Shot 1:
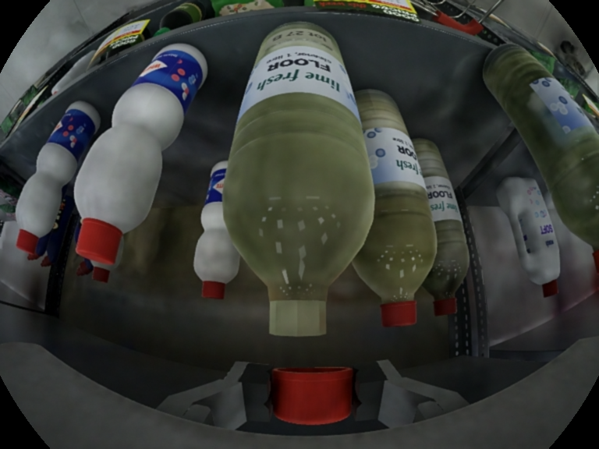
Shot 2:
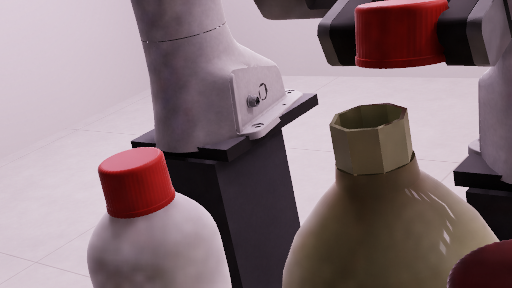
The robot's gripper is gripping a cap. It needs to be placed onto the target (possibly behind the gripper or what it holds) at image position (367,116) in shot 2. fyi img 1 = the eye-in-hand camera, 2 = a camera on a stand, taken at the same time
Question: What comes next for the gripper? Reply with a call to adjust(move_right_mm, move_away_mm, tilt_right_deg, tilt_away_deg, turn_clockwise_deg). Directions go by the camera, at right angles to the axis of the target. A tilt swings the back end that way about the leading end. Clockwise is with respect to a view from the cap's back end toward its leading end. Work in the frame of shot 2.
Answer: adjust(-13.7, -10.1, -4, -7, 0)
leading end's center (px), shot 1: (312, 369)
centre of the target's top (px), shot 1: (297, 334)
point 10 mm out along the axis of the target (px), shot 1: (297, 355)
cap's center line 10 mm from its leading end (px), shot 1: (312, 394)
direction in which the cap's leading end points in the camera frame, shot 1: [0.01, -0.85, 0.53]
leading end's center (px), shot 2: (403, 61)
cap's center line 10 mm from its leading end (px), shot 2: (402, 30)
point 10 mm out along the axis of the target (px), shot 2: (363, 86)
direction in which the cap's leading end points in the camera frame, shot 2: [0.10, 0.97, 0.23]
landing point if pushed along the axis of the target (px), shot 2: (408, 100)
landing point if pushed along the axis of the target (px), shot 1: (312, 337)
